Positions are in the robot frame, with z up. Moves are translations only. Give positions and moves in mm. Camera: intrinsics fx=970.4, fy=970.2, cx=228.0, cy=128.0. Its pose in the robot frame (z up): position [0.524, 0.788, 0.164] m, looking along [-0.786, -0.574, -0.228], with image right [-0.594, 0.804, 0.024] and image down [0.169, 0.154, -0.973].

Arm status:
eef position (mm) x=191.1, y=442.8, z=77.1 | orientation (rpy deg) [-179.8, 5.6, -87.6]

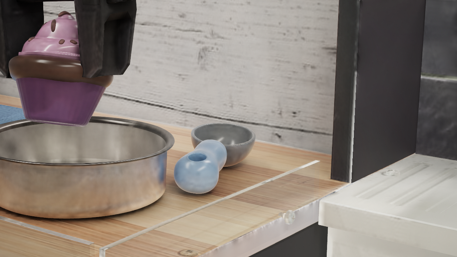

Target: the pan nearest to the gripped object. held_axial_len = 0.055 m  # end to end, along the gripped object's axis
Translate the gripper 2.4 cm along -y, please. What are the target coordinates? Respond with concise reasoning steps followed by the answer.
Now at x=191.1, y=442.8, z=77.1
Move by x=0.0, y=-24.0, z=0.0
x: 191.1 + 0.0 = 191.1
y: 442.8 - 24.0 = 418.8
z: 77.1 + 0.0 = 77.1
Answer: x=191.1, y=418.8, z=77.1
